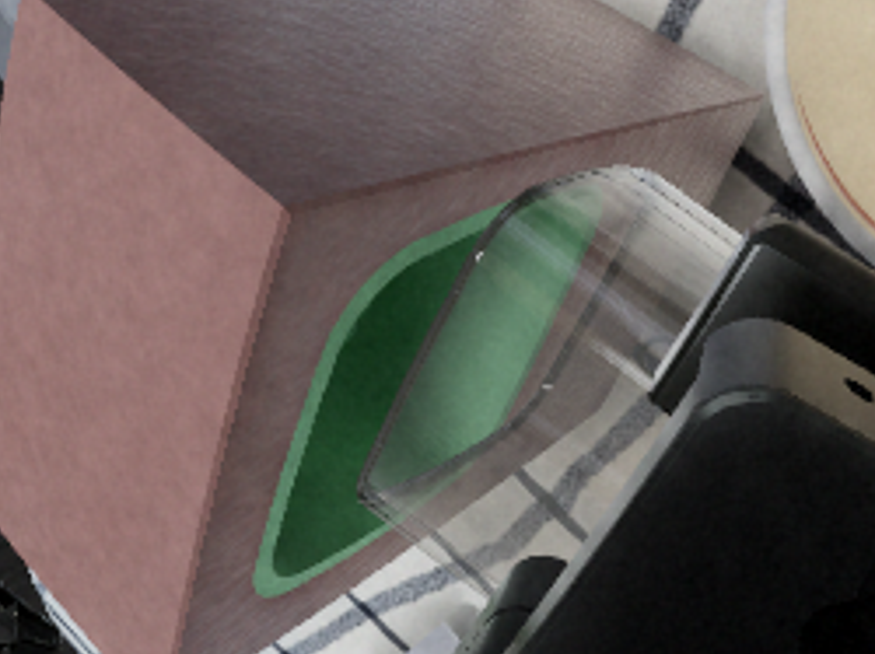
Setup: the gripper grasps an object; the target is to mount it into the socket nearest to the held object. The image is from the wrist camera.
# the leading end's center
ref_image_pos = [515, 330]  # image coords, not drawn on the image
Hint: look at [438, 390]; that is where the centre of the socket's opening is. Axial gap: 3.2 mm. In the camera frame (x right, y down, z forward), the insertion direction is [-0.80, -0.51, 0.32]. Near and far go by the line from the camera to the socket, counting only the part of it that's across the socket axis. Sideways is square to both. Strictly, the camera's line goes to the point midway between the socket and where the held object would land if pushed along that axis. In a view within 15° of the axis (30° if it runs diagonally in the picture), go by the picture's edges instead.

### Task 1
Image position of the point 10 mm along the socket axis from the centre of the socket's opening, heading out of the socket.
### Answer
[483, 425]

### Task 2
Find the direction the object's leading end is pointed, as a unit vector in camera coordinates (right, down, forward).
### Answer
[-0.79, -0.53, 0.32]

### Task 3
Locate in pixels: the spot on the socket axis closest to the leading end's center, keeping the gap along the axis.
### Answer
[452, 401]

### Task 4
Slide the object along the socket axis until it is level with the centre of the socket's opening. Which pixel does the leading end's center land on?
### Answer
[500, 320]

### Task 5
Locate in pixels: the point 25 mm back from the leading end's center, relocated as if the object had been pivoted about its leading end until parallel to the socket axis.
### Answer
[633, 415]

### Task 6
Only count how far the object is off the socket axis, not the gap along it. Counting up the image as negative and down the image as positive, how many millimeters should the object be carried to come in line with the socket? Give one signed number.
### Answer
+16.0 mm

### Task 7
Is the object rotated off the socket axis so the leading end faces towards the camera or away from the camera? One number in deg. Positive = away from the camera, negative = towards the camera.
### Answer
0

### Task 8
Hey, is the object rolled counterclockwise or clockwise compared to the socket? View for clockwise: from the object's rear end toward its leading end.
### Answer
clockwise

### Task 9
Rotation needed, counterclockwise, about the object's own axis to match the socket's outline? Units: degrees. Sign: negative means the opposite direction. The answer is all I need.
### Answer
7

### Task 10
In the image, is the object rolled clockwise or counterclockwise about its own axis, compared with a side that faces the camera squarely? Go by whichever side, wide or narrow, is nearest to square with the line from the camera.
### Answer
counterclockwise

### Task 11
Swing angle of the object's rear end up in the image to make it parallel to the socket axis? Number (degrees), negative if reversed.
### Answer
1

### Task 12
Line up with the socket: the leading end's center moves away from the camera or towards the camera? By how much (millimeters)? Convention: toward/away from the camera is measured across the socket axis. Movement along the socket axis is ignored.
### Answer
towards, 3.9 mm

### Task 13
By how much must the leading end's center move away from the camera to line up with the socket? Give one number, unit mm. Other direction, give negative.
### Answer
-3.9
